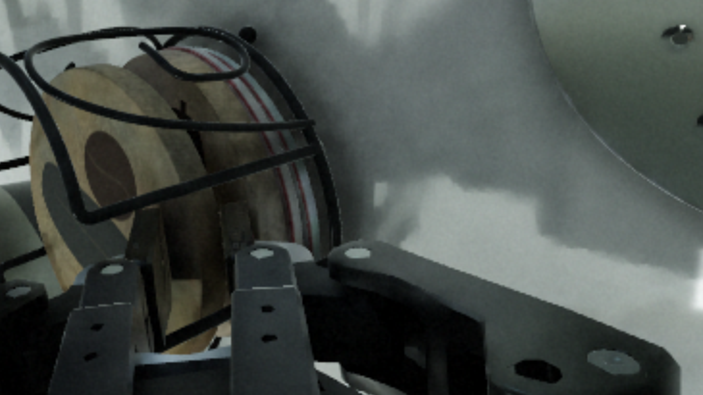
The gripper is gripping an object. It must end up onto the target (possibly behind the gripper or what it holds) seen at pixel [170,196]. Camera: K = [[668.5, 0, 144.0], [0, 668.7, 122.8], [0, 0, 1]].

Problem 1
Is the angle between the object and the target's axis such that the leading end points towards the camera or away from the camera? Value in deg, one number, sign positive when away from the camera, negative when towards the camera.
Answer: 9
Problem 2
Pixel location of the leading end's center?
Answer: (124, 214)
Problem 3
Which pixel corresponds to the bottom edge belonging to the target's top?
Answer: (218, 339)
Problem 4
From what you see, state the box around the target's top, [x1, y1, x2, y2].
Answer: [106, 54, 261, 337]
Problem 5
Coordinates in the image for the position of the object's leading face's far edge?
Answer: (62, 234)
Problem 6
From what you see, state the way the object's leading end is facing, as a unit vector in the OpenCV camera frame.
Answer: [0.81, -0.20, 0.56]
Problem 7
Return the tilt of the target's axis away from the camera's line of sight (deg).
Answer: 64
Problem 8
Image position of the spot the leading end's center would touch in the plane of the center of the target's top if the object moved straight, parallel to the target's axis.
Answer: (171, 198)
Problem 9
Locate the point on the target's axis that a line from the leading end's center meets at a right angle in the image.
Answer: (124, 212)
